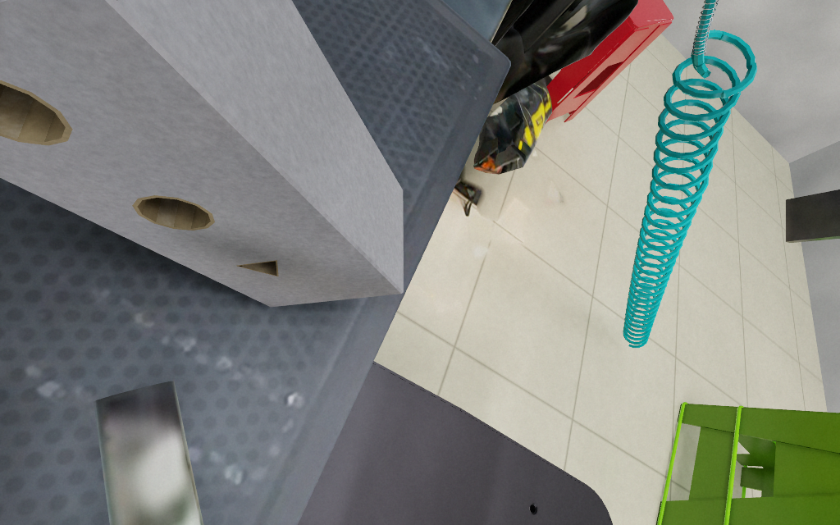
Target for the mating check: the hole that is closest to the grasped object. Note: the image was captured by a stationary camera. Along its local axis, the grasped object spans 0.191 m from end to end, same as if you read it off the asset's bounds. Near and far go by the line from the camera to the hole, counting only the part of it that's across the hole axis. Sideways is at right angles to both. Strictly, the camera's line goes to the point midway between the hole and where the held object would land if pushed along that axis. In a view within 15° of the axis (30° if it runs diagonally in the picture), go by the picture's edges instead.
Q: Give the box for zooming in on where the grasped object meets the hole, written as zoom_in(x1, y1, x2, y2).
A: zoom_in(0, 35, 490, 525)
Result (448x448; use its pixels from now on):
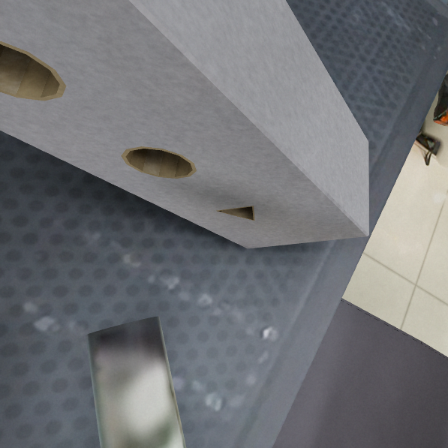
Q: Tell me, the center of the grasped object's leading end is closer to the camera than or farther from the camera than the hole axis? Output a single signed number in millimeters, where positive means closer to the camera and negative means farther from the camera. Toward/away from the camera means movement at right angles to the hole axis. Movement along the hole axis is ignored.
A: 0
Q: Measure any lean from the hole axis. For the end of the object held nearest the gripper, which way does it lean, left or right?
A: right
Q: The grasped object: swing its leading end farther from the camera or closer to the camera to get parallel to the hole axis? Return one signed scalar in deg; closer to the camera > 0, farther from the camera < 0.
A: -2.8
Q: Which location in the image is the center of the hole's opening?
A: [160, 163]
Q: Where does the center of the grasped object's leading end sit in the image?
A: [124, 324]
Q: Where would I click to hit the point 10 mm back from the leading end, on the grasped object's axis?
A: [133, 383]
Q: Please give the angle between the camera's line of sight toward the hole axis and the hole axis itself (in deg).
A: 64.9
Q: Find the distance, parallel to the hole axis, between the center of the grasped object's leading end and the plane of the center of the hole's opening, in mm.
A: 32 mm
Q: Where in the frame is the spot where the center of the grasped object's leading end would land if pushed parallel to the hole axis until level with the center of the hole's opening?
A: [158, 163]
